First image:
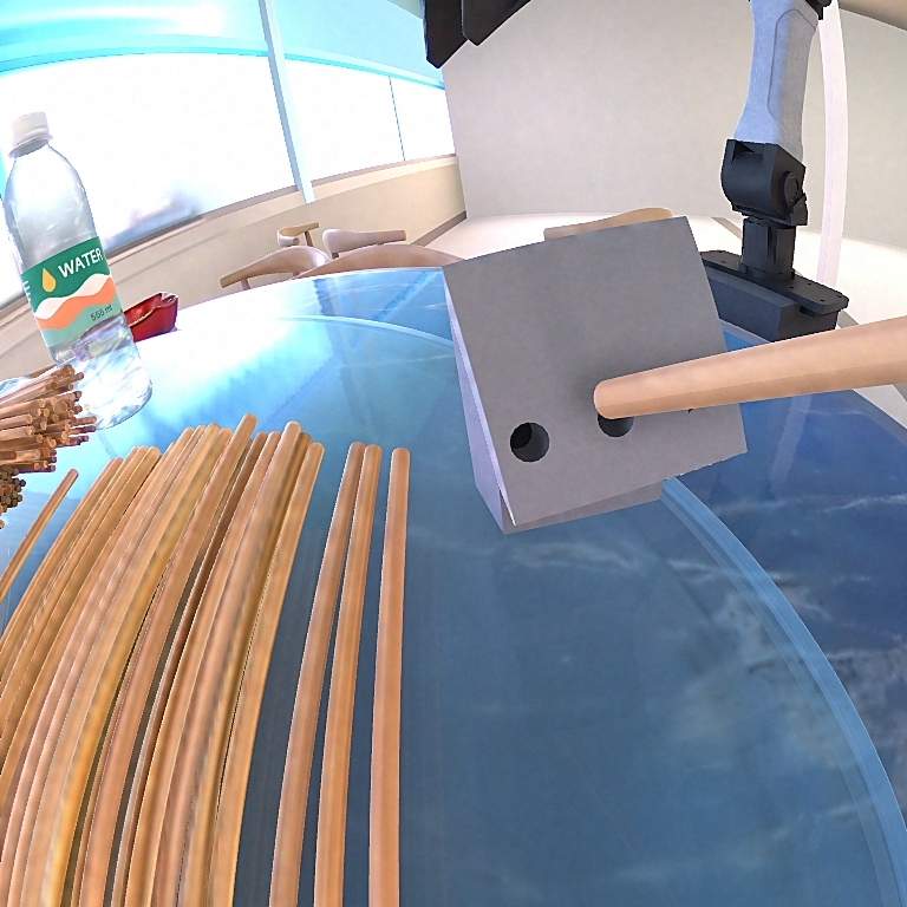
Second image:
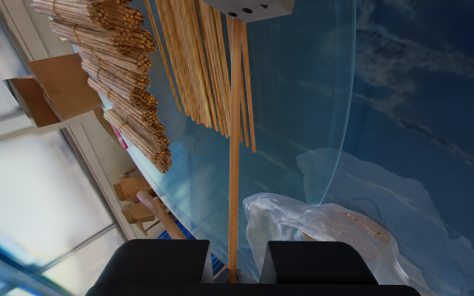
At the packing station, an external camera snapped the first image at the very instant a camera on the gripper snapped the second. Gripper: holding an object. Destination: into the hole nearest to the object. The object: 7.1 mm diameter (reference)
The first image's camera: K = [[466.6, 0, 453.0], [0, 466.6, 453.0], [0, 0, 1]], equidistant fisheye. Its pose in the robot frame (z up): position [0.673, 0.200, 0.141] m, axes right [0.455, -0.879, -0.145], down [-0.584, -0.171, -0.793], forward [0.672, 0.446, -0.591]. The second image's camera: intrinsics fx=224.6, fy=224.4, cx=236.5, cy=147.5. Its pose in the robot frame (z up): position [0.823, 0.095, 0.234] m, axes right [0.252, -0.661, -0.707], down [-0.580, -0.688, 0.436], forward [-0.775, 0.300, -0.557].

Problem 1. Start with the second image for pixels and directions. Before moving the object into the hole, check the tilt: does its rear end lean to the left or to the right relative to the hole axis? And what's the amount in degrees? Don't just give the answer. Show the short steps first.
Leading end at [236, 20]
50 mm back along its center line: [235, 82]
If it were straight, that would be at [221, 86]
The difference has a component of 12.4 px to the right
At about 1.31 px/mm, that's 12.4 / 1.31 = 9.5 mm
Its rear end leans asin(9.5 / 50) = 11° that way, so its leading end points to the left
Final answer: right, 11°
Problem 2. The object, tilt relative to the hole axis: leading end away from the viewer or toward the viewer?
away
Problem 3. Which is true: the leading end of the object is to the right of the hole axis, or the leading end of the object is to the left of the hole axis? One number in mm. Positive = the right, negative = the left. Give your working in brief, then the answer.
Leading end at [236, 20], hole at [247, 10]
Gap along the axis ≈ 8.8 mm
Pushed straight in, it lands at [239, 8]
Its miss has a component of 8.1 px to the left
Scale that way ≈ 1.33 px/mm
Offset = 8.1 / 1.33 = 6.1 mm
Final answer: -6.1
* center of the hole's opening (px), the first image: [616, 417]
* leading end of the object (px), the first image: [607, 399]
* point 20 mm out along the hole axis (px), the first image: [654, 424]
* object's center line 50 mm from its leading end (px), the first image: [872, 354]
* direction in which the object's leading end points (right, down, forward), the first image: [-0.34, 0.02, 0.94]
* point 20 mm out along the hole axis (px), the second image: [240, 38]
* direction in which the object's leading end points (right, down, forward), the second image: [0.02, -0.99, 0.14]
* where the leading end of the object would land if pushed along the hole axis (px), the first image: [594, 399]
